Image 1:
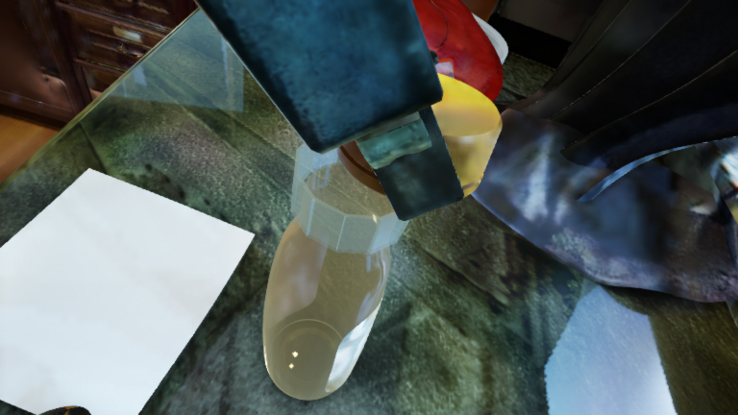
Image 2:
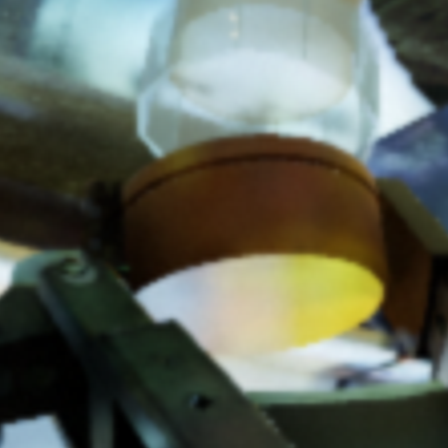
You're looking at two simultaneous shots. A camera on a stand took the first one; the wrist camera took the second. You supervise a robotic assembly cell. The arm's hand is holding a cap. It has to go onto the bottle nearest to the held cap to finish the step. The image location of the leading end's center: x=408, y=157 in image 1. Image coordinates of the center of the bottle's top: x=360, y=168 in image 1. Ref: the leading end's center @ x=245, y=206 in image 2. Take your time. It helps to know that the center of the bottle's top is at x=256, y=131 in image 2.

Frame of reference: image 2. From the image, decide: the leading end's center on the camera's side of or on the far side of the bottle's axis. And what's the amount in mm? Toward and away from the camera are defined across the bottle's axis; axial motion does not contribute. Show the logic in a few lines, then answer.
Image 2: leading end at x=245, y=206, bottle at x=256, y=131
Image 1: leading end at x=408, y=157, bottle at x=360, y=168
Let g be the gap along the axis, d the offset away from image 2's camera, and s the offset to the right in image 2
s ≈ -0.9 mm
In image 2 it looks 15.6 mm out along the axis: 0.81 g + 0.59 d = 15.6
In image 1 it looks 15.4 mm across the axis (right is positive): 0.96 d - 0.29 s = 15.4
Solving: g = 7.8 mm, d = 15.8 mm
Answer: far side, 15.8 mm

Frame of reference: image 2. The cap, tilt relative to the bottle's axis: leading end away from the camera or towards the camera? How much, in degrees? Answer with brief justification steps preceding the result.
If it were straight, the cap would be seen about 59° from end-on
It's seen about 59° from end-on
Its back end leans 59 - 59 = 0°
Answer: 0 deg

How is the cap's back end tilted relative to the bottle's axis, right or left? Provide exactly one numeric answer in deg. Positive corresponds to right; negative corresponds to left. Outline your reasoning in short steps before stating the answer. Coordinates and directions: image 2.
Leading end at x=245, y=206
20 mm back along its center line: x=254, y=295
If it were straight, that would be at x=236, y=295
The difference has a component of 17.7 px right
At about 5.16 px/mm, that's 17.7 / 5.16 = 3.4 mm
Its back end leans asin(3.4 / 20) = 10° that way, so its leading end points left
Answer: +10
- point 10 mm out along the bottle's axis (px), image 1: x=366, y=147
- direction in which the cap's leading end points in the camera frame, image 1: [-0.17, 0.77, 0.62]
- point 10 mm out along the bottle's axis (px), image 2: x=253, y=174
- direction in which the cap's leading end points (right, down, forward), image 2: [0.00, -0.83, 0.56]
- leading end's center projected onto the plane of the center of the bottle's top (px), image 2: x=248, y=174
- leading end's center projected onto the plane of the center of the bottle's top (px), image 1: x=402, y=172
